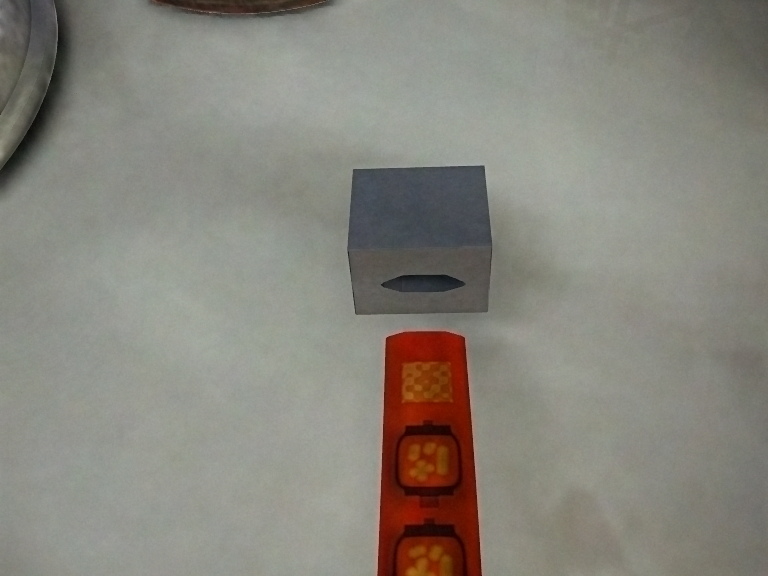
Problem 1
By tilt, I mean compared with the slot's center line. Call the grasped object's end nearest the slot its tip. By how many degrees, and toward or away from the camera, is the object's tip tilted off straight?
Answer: 5 degrees, away from the camera.
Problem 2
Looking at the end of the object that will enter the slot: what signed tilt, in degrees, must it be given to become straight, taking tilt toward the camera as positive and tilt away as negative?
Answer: 5°
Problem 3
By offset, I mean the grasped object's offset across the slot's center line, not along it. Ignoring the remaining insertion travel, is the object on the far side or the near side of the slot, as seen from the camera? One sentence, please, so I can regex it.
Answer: It is on the far side.
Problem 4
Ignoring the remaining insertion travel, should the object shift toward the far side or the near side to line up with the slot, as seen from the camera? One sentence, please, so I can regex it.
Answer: It should shift toward the near side.
